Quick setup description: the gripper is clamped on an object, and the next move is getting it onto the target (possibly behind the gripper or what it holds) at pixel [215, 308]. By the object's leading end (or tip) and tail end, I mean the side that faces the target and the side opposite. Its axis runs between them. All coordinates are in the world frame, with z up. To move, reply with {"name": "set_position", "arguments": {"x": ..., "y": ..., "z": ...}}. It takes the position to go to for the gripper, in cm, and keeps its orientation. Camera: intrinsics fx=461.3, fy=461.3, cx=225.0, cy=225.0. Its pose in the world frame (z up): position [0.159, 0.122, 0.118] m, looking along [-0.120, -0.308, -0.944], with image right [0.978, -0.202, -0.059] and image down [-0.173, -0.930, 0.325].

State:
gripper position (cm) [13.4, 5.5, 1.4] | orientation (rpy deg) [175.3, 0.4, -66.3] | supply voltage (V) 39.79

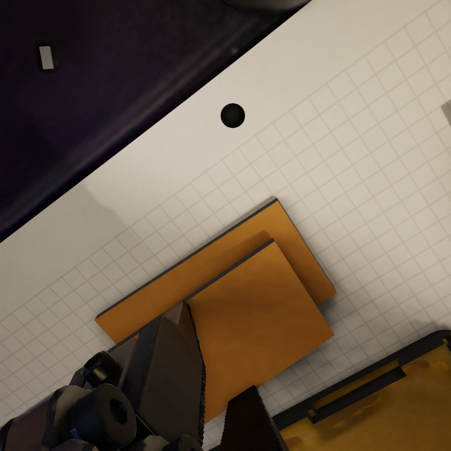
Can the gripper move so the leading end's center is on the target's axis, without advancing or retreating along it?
{"name": "set_position", "arguments": {"x": 13.7, "y": 6.3, "z": 1.4}}
